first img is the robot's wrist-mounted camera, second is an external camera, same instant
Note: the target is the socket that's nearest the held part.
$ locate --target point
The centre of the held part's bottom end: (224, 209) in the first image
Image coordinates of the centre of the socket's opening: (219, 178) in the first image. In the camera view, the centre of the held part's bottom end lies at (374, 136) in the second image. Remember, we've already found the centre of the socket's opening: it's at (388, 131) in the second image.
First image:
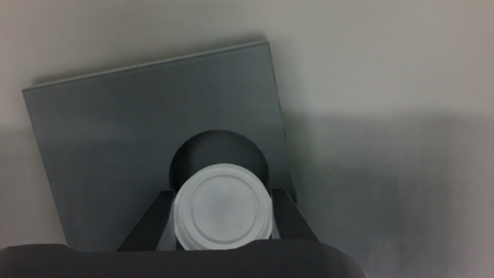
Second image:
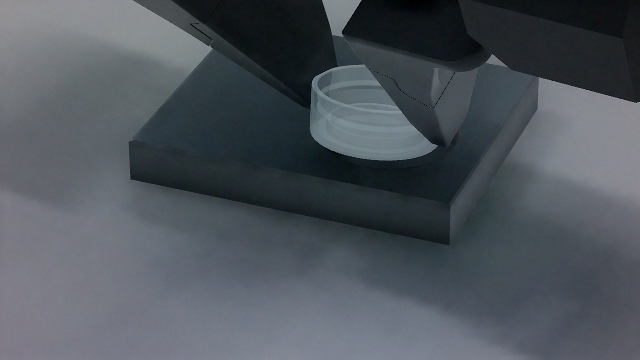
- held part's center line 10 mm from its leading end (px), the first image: (223, 215)
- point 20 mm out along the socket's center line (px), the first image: (216, 200)
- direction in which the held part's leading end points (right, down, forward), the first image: [0.00, -0.07, 1.00]
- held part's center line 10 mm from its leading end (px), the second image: (378, 95)
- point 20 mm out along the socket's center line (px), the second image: (389, 54)
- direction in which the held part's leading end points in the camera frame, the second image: [-0.08, 0.92, 0.38]
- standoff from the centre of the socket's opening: 4 mm
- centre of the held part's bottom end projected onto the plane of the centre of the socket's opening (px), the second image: (374, 151)
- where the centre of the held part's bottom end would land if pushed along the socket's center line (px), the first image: (224, 205)
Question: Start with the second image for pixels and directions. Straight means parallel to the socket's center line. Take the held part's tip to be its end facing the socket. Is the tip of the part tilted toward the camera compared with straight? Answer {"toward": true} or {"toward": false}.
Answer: {"toward": true}
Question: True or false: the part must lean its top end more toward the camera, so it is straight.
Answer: True
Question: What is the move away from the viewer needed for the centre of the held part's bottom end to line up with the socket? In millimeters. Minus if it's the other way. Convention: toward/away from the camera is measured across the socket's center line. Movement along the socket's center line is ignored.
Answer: +9
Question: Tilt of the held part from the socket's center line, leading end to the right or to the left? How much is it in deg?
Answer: 4° left
